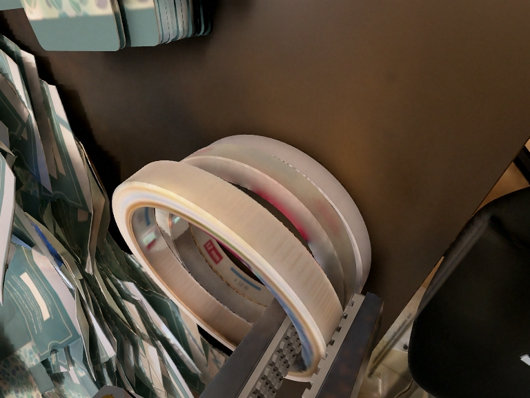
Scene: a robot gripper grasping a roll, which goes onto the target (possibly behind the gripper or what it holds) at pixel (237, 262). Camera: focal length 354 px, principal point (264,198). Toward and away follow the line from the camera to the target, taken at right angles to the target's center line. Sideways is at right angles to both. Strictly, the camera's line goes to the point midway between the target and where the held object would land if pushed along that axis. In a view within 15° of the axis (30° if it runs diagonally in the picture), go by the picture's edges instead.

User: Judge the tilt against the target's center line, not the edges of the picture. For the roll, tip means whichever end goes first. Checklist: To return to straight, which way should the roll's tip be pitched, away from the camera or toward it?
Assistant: The tip should be pitched 11° away from the camera.
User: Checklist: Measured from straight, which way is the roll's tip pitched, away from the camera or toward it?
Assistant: The tip is pitched 11° toward the camera.
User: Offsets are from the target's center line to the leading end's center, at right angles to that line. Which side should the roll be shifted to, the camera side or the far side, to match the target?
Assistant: The far side, 11.4 mm.
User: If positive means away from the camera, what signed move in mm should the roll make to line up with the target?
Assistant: +11.4 mm
